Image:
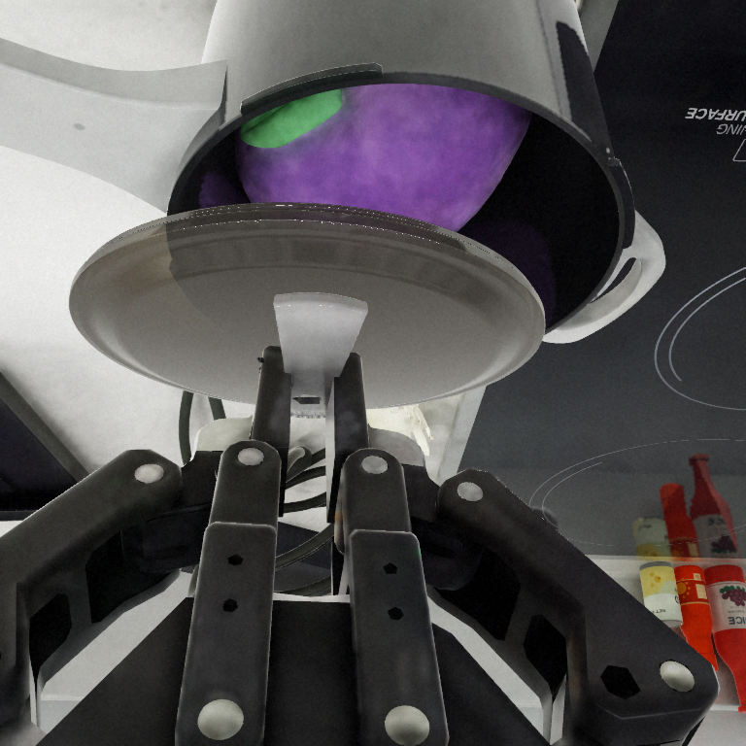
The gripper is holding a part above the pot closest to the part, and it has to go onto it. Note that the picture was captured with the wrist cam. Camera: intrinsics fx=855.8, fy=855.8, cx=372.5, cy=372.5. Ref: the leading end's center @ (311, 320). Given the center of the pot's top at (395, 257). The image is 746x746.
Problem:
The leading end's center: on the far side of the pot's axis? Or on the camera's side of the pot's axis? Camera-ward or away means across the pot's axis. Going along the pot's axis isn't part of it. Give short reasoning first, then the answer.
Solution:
Leading end at (311, 320), pot at (395, 257)
Gap along the axis ≈ 16.6 mm
Pushed straight on, it lands at (314, 267)
Its miss has a component of 11.8 px away from the camera
Scale that way ≈ 2.44 px/mm
Offset = 11.8 / 2.44 = 4.8 mm
So: Far side

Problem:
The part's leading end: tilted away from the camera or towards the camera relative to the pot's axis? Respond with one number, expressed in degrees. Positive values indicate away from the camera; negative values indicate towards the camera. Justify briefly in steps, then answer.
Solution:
If it were straight, the part would be seen about 56° from end-on
It's seen about 66° from end-on
Its back end leans 66 - 56 = 10° away from the camera, so its leading end points towards the camera
So: -10
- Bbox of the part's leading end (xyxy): [78, 200, 538, 394]
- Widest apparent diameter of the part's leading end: 461 px
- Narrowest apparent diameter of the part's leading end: 191 px
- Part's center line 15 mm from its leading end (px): (308, 377)
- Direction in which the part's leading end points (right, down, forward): [0.02, -0.94, 0.35]
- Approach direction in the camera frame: [0.01, -0.86, 0.51]
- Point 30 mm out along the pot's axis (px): (396, 358)
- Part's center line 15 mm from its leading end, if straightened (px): (308, 373)
